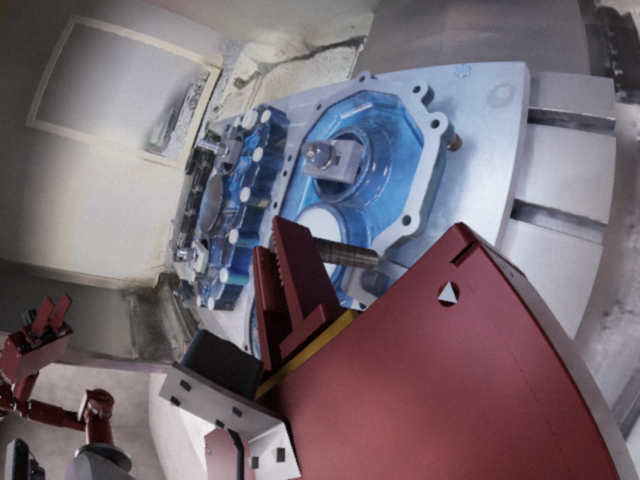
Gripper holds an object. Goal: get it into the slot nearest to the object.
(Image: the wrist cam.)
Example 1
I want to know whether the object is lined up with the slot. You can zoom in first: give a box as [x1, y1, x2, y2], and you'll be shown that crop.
[270, 160, 440, 330]
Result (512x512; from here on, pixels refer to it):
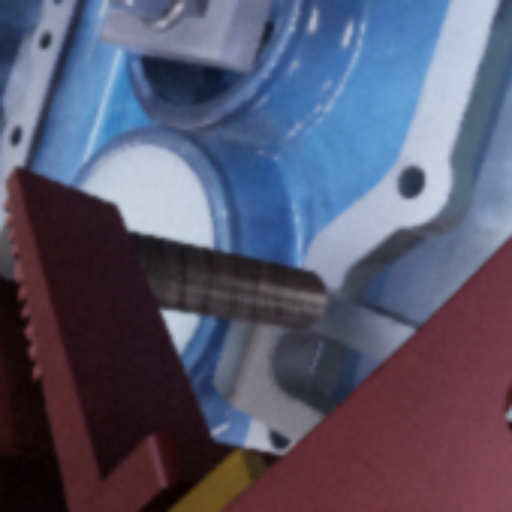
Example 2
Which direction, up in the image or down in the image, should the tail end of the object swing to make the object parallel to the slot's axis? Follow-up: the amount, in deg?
1° up
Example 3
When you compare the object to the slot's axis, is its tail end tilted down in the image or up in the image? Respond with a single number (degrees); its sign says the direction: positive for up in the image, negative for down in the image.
-1
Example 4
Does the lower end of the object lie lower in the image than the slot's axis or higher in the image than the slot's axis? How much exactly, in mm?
20 mm higher
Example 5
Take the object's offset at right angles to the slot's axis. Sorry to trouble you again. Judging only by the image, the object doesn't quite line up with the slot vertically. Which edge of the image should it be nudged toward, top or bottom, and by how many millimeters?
Bottom, 20 mm
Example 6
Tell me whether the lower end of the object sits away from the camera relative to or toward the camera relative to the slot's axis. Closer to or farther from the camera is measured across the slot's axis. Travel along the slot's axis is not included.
away
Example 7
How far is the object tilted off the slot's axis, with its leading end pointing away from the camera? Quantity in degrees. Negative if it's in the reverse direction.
1
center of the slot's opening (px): (340, 383)
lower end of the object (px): (302, 299)
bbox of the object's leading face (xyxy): [279, 270, 326, 329]
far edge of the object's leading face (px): (279, 297)
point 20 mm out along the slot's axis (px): (291, 379)
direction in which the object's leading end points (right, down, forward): [0.74, 0.16, 0.66]
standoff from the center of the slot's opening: 13 mm
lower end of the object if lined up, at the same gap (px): (310, 381)
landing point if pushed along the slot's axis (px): (332, 305)
